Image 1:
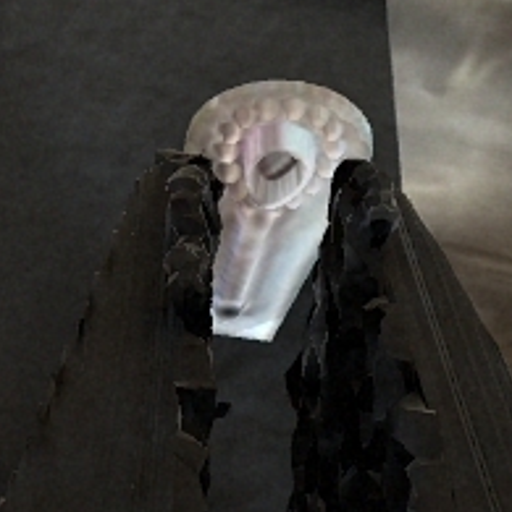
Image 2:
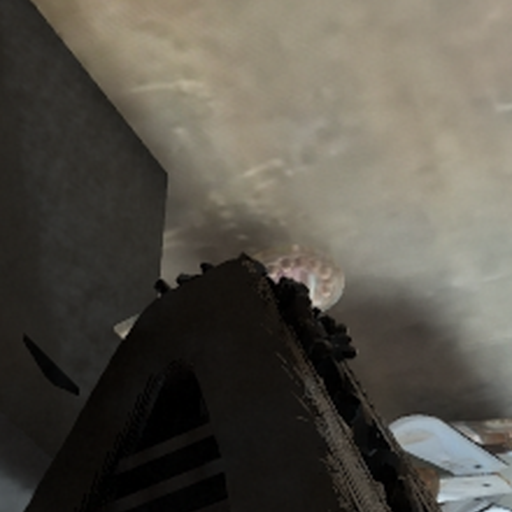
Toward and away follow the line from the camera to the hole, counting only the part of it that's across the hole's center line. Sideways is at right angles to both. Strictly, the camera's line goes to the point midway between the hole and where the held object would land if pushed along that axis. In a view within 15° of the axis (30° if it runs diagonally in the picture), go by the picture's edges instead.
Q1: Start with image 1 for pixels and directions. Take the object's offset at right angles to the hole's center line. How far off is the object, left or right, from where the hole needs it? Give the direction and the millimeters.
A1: 1.4 mm right

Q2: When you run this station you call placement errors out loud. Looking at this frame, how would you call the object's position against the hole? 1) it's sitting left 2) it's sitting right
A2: 2

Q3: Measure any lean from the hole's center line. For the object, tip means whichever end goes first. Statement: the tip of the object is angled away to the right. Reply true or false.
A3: true

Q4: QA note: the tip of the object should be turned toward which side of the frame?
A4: Left

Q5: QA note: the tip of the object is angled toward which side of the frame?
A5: Right

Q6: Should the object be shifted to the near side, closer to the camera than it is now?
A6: Yes

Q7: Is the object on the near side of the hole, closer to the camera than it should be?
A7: No
